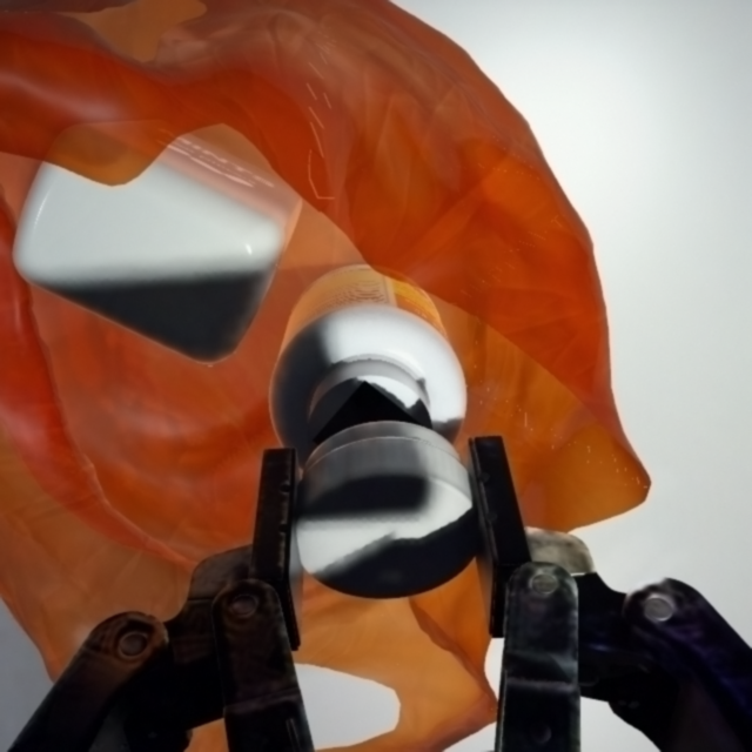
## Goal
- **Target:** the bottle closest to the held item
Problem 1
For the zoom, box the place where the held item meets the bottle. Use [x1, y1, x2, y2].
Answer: [220, 330, 500, 610]
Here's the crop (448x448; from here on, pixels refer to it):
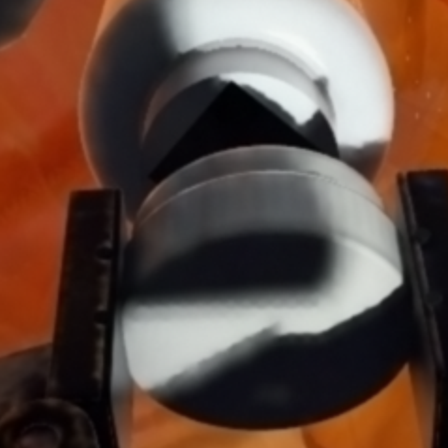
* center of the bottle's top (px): x=239, y=168
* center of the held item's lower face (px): x=261, y=243
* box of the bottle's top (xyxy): [139, 71, 339, 260]
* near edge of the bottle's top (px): x=232, y=71
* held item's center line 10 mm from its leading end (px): x=265, y=298
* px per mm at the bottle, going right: 6.3
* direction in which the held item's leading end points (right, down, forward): [-0.05, -0.62, 0.78]
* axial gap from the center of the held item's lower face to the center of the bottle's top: 28.0 mm
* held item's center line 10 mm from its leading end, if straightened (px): x=264, y=276
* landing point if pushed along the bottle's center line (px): x=255, y=168
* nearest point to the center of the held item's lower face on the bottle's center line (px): x=244, y=243
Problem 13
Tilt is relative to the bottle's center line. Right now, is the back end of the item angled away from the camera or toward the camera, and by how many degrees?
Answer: Away from the camera, 21 degrees
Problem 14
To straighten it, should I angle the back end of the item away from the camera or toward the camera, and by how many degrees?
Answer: Toward the camera, 21 degrees
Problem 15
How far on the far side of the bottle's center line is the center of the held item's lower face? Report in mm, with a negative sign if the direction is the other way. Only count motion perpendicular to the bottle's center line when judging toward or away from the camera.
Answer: 0.3
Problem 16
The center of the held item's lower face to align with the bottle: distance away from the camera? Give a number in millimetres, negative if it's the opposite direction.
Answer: -0.3
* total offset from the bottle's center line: 2.4 mm
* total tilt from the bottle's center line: 21°
